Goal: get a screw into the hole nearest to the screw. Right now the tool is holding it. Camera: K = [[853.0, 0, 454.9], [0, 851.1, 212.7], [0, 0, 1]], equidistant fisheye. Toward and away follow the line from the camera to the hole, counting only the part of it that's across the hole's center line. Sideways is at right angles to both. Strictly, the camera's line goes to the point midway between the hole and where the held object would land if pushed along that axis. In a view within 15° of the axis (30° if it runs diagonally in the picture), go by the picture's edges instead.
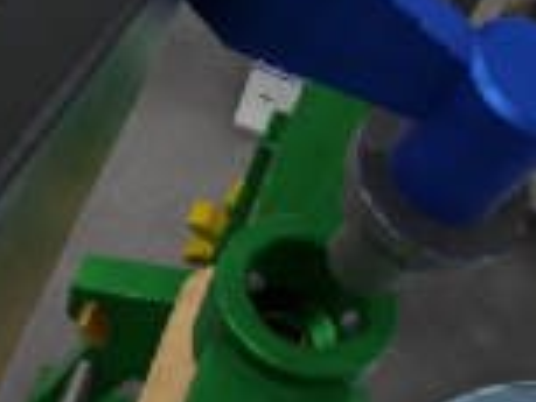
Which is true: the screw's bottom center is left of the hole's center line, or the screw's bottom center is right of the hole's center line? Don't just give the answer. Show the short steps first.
Bottom at (362, 264), hole at (310, 289)
Gap along the axis ≈ 7.7 mm
Pushed straight in, it lands at (344, 291)
Its miss has a component of 29.8 px right
Scale that way ≈ 6.4 px/mm
Offset = 29.8 / 6.4 = 4.7 mm
So: Right

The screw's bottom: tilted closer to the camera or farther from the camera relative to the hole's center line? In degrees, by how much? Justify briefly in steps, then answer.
If it were straight, the screw would be seen about 41° from end-on
It's seen about 31° from end-on
Its back end leans 41 - 31 = 10° closer to the camera, so its bottom points farther from the camera
So: Farther, 10 deg

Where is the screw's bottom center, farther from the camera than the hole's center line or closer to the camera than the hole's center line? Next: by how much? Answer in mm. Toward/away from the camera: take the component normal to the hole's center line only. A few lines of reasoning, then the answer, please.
Bottom at (362, 264), hole at (310, 289)
Gap along the axis ≈ 7.7 mm
Pushed straight in, it lands at (344, 291)
Its miss has a component of 17.3 px farther from the camera
Scale that way ≈ 4.99 px/mm
Offset = 17.3 / 4.99 = 3.5 mm
So: Farther, 3.5 mm
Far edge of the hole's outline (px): (336, 248)
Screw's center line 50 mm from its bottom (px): (526, 82)
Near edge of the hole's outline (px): (280, 335)
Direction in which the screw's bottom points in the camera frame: [-0.43, 0.43, 0.79]
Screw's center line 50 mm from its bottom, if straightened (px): (526, 19)
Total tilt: 12 deg
